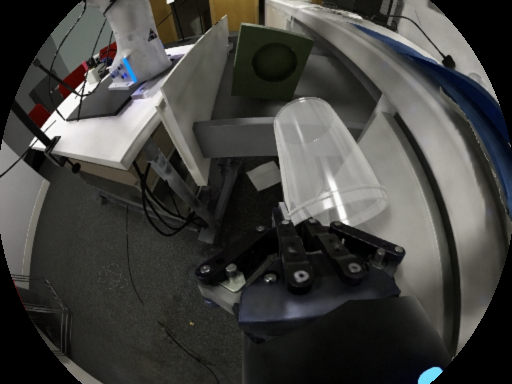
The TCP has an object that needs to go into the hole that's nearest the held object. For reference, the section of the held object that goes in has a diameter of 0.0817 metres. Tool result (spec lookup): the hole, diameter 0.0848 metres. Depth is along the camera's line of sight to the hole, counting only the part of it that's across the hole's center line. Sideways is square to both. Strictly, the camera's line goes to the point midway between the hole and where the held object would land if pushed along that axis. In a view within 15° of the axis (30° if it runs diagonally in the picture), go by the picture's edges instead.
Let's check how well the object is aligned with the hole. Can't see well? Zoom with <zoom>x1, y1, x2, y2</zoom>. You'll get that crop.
<zoom>170, 0, 450, 280</zoom>
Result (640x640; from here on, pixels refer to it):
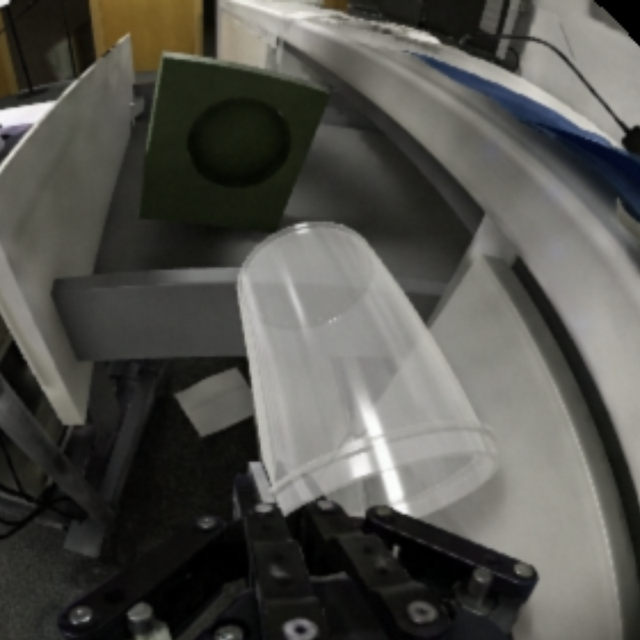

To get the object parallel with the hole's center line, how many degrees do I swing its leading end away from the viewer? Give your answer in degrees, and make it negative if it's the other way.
0

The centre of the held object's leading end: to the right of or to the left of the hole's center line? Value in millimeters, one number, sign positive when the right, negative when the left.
+1

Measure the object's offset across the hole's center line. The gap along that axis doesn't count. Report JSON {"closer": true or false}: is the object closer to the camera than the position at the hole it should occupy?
{"closer": false}

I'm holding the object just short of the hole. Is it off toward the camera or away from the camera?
It's off away from the camera.
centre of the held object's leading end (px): [307, 279]
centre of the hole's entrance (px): [240, 144]
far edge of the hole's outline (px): [260, 182]
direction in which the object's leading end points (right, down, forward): [-0.11, -0.88, 0.46]

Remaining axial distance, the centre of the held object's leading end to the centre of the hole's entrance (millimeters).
Unclear from this far: about 146 to 183 mm. A closer look would help.
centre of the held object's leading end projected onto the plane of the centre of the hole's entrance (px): [249, 160]
